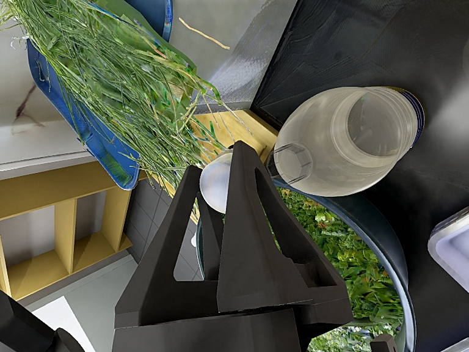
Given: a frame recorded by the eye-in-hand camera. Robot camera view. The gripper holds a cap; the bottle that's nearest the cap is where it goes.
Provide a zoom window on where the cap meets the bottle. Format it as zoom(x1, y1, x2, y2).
zoom(160, 100, 320, 260)
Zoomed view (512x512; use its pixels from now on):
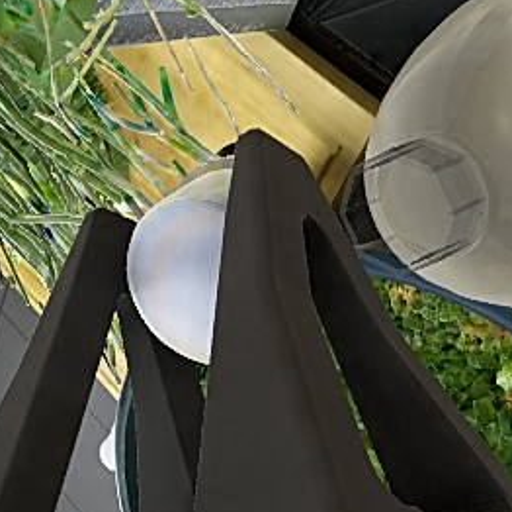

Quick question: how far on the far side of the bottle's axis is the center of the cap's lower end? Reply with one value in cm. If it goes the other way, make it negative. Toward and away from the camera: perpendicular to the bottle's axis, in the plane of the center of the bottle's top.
0.9

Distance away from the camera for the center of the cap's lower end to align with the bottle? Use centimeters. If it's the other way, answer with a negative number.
-0.9

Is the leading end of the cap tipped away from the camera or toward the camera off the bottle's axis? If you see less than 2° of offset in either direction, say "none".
away

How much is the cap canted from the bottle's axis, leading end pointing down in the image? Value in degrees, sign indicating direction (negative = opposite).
-11
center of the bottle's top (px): x=393, y=214
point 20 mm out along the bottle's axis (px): x=339, y=238
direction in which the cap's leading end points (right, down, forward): [0.40, -0.34, 0.85]
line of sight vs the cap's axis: 31°
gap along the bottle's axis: 3.4 cm
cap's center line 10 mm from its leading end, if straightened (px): x=211, y=260
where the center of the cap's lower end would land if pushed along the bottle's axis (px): x=350, y=205
